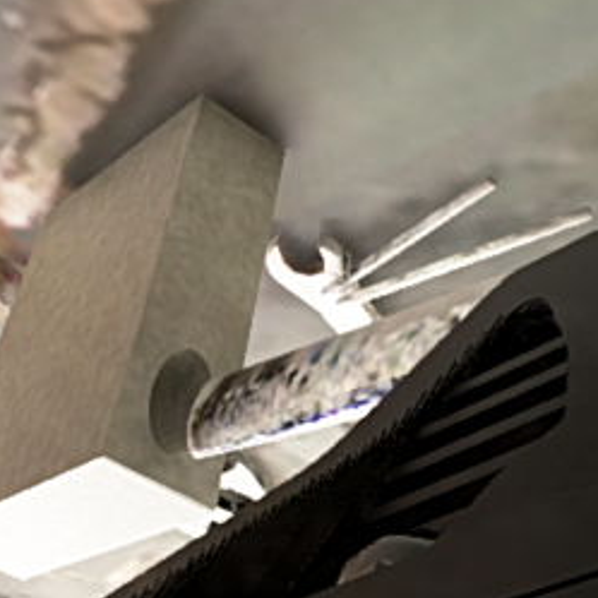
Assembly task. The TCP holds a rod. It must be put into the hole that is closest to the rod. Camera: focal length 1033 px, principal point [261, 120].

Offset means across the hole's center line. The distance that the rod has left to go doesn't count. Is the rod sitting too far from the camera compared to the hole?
Yes
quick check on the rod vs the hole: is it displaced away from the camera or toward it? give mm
away from the camera, 1.9 mm
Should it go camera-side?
Yes.
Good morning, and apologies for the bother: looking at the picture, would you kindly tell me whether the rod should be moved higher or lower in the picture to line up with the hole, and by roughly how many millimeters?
Higher, by 4.0 mm
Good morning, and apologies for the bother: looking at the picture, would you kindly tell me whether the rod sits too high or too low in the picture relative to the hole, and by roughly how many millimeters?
Too low, by 4.0 mm
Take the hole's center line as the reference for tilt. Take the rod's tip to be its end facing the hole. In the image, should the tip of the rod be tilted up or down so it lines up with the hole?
down
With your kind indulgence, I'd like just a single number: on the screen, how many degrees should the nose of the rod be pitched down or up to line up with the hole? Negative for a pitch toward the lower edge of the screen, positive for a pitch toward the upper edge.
-3°
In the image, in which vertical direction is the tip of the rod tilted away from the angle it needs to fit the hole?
Up
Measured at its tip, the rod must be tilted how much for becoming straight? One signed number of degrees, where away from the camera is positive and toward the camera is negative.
-6°
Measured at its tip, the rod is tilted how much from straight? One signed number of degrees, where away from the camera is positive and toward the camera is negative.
+6°
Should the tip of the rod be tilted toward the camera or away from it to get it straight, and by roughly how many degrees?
Toward the camera, 6°
